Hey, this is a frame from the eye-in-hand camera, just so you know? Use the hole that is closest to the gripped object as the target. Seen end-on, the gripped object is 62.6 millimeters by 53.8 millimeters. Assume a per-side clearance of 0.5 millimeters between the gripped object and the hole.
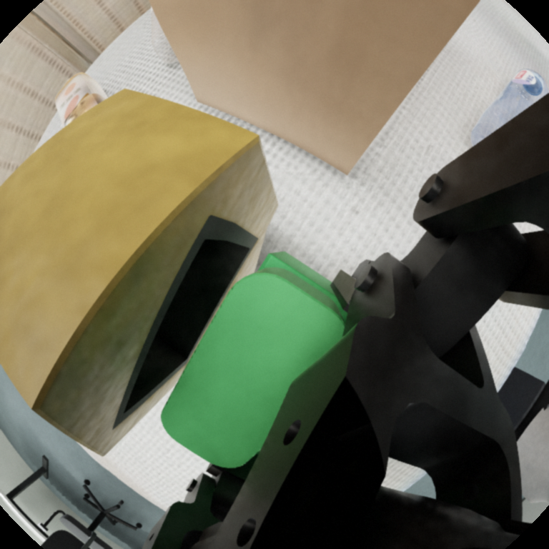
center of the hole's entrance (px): [191, 321]
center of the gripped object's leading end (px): [223, 329]
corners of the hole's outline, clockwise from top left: [207, 234], [250, 248], [186, 359], [122, 416]
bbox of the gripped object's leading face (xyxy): [161, 249, 281, 414]
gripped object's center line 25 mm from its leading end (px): [285, 369]
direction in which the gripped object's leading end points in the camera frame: [-0.84, -0.55, 0.06]
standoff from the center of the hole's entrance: 11.5 mm
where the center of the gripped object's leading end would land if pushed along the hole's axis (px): [196, 310]

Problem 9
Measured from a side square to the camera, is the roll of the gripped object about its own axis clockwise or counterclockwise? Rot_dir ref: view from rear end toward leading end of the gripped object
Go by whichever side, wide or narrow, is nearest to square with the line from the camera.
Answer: counterclockwise

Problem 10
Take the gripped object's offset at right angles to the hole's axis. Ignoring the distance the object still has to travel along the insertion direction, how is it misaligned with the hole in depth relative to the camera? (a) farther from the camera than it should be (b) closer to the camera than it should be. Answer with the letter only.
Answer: b

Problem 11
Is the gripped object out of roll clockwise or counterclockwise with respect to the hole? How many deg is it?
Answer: counterclockwise, 4.8 deg

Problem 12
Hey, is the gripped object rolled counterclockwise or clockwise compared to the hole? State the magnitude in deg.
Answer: counterclockwise, 4.8 deg
